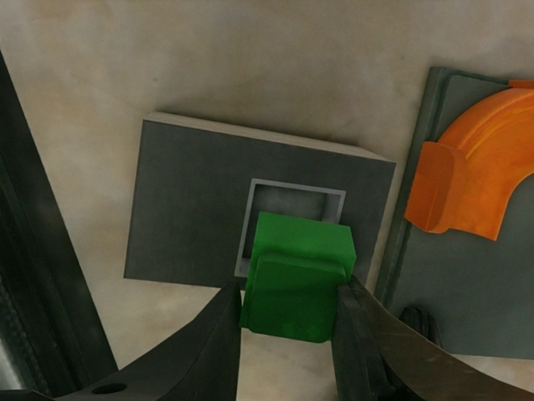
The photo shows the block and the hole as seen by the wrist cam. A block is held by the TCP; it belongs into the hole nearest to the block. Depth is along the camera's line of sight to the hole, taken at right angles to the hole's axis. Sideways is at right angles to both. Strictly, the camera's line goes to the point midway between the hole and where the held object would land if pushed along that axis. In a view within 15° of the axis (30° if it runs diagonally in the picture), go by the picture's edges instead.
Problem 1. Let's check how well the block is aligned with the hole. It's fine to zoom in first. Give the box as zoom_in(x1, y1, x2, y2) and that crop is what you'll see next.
zoom_in(170, 140, 400, 370)
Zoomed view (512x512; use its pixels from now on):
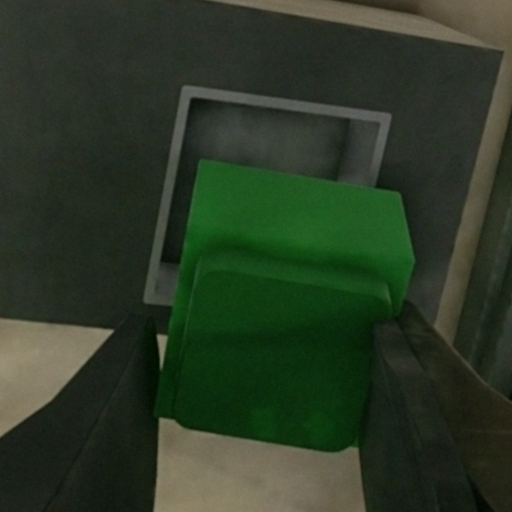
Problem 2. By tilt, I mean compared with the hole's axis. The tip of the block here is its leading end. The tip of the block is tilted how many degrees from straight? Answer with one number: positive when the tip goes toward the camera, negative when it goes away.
+3°
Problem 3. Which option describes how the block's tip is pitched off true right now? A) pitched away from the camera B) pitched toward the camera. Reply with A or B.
B
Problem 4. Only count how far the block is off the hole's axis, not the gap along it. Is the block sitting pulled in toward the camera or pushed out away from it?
Pushed out away from the camera, 5.5 mm.
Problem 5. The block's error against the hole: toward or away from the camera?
Away
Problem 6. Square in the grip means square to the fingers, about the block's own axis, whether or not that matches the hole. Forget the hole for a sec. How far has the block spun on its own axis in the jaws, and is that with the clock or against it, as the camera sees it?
13 degrees with the clock
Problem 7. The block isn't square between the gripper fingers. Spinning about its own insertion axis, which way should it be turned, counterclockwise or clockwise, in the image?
counterclockwise
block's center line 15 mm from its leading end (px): (280, 323)
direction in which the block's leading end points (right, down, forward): [0.04, -0.42, 0.91]
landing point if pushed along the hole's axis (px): (267, 245)
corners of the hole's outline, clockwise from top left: (190, 93), (381, 122), (336, 315), (153, 294)
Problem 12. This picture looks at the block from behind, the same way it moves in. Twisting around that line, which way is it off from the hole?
Counterclockwise.
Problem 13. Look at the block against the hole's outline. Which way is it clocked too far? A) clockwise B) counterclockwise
B
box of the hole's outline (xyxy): [153, 93, 381, 315]
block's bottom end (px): (279, 265)
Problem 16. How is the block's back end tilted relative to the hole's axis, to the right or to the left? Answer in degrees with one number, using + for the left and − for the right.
15
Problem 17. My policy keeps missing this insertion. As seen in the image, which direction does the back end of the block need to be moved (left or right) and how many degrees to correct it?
Right, 15 degrees
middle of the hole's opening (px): (266, 208)
